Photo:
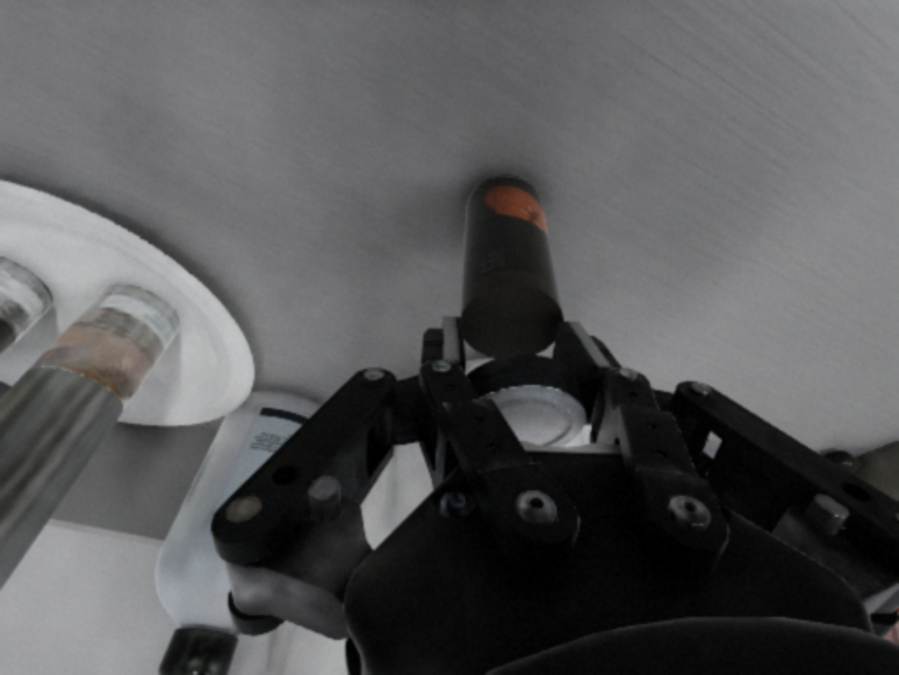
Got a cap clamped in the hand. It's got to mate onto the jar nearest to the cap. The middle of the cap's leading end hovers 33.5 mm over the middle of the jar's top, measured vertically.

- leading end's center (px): (516, 393)
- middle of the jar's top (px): (510, 325)
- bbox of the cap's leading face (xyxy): [456, 354, 577, 426]
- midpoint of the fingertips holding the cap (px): (505, 339)
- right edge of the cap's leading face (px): (577, 387)
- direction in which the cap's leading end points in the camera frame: [-0.02, -0.73, 0.68]
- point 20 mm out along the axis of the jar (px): (513, 364)
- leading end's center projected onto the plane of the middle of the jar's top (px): (511, 324)
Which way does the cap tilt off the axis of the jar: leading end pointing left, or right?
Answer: left
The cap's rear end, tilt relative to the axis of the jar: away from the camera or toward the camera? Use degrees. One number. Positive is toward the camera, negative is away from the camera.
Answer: -1
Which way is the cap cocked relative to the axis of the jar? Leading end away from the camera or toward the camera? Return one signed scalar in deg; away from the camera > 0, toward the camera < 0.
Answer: -1
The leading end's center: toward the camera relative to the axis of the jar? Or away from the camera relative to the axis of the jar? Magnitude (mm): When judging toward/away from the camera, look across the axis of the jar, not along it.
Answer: 0.4 mm toward
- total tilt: 4 degrees
